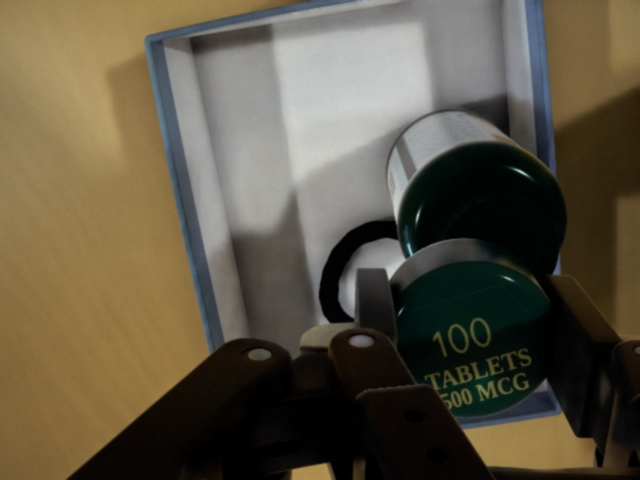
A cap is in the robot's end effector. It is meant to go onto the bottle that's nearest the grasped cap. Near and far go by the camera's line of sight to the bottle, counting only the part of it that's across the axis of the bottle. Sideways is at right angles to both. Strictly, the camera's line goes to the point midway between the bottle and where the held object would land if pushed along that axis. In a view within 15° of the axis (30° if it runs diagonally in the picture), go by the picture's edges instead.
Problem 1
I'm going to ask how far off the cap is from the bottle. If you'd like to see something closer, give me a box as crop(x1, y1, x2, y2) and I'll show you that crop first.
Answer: crop(290, 130, 640, 480)
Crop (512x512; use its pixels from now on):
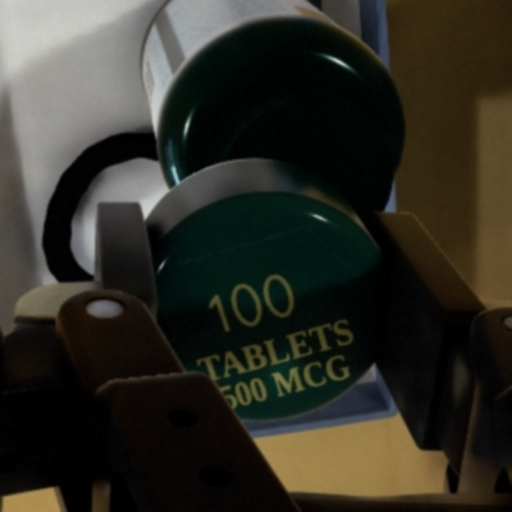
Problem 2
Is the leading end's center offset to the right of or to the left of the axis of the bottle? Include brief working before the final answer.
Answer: Leading end at [248, 266], bottle at [306, 182]
Gap along the axis ≈ 16.4 mm
Pushed straight on, it lands at [234, 229]
Its miss has a component of 85.4 px to the left
Scale that way ≈ 5.53 px/mm
Offset = 85.4 / 5.53 = 15.4 mm
=> left
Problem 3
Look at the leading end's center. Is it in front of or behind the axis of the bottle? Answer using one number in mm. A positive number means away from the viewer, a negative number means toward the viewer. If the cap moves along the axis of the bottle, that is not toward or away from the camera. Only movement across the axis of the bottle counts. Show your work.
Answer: Leading end at [248, 266], bottle at [306, 182]
Gap along the axis ≈ 16.4 mm
Pushed straight on, it lands at [234, 229]
Its miss has a component of 14.1 px away from the viewer
Scale that way ≈ 5.05 px/mm
Offset = 14.1 / 5.05 = 2.8 mm
=> 2.8
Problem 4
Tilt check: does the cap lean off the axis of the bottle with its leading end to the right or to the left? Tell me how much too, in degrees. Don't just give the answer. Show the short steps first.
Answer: Leading end at [248, 266]
10 mm back along its center line: [256, 293]
If it were straight, that would be at [257, 292]
The difference has a component of 1.4 px to the left
At about 6.27 px/mm, that's 1.4 / 6.27 = 0.2 mm
Its rear end leans asin(0.2 / 10) = 1° that way, so its leading end points to the right
=> right, 1°
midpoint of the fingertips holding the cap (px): [246, 258]
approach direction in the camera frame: [0.04, -0.31, 0.95]
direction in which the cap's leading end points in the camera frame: [0.05, -0.34, 0.94]
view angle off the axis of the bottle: 23°
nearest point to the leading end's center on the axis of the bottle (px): [326, 214]
